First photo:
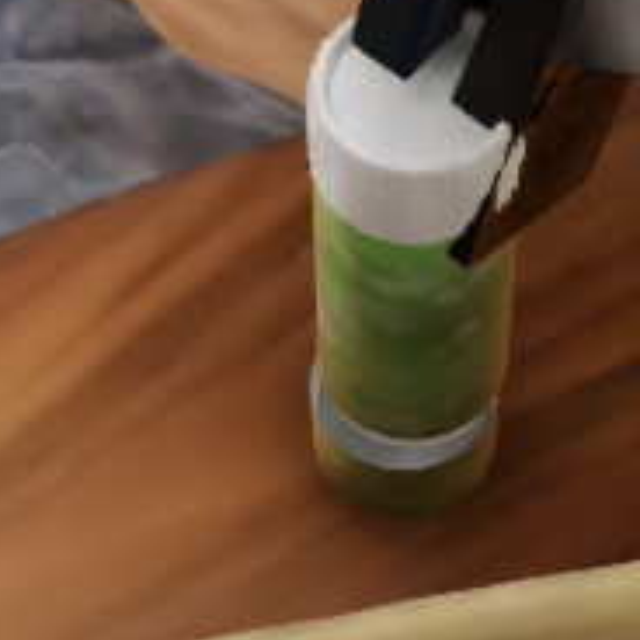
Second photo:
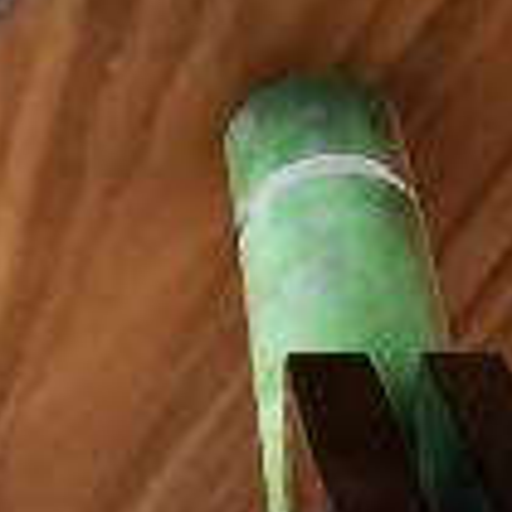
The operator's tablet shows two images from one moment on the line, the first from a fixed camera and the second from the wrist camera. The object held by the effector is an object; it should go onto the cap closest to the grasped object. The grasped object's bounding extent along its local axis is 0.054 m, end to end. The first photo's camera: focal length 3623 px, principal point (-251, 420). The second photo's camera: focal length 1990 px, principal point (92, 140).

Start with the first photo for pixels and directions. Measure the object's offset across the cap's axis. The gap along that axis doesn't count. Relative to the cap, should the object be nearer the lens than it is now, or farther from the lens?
Nearer
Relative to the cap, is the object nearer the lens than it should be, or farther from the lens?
Farther
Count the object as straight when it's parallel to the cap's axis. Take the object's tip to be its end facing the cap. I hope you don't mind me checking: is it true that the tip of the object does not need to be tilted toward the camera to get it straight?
Yes
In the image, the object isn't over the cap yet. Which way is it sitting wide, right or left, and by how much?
Right, 0.7 mm
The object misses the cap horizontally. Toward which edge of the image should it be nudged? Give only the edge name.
left
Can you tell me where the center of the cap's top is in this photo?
(404, 404)
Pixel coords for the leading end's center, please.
(411, 378)
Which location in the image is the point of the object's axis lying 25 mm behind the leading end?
(417, 252)
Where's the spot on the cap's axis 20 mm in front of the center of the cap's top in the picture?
(403, 320)
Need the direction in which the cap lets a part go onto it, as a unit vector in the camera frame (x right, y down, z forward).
[0.16, 0.39, 0.90]
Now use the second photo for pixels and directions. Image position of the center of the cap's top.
(323, 192)
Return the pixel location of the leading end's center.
(326, 206)
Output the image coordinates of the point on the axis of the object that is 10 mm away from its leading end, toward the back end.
(339, 278)
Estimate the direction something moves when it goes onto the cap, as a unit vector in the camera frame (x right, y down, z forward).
[-0.06, -0.72, 0.69]
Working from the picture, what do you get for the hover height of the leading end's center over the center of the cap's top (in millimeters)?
3.3 mm
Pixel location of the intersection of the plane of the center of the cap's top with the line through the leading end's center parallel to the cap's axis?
(322, 182)
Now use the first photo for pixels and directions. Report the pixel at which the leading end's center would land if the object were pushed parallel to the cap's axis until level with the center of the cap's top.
(411, 392)
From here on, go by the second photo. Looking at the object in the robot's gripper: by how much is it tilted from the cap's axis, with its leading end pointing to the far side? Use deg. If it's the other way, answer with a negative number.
4
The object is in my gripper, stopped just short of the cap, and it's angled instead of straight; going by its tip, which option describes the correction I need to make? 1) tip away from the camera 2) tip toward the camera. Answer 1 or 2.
2
